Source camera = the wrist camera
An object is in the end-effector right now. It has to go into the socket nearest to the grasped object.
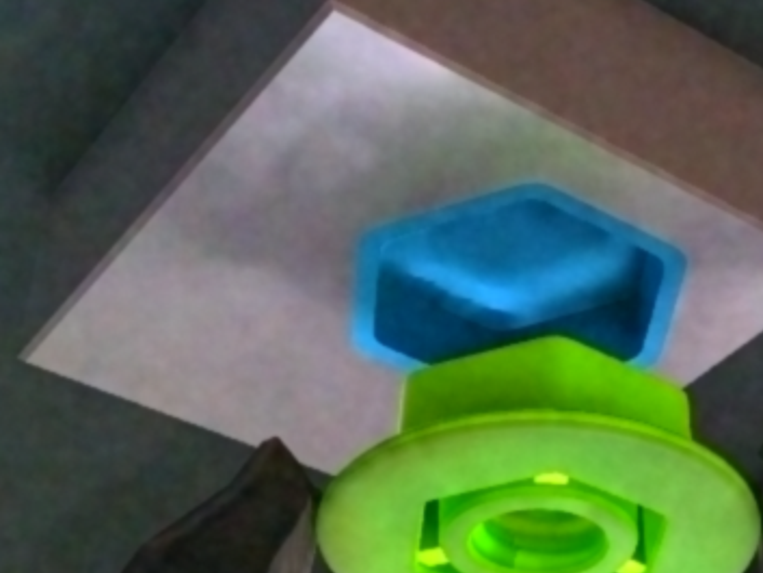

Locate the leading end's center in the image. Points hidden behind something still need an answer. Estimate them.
[538, 424]
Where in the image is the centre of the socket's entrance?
[515, 302]
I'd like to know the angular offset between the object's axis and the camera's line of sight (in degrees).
57
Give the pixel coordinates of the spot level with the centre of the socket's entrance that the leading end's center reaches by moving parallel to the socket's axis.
[537, 320]
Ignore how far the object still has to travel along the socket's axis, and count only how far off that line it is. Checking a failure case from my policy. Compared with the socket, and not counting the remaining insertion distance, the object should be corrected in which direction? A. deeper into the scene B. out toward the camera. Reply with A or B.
B
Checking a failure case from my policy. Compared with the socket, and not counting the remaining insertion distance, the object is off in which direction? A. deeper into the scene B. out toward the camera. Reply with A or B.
A
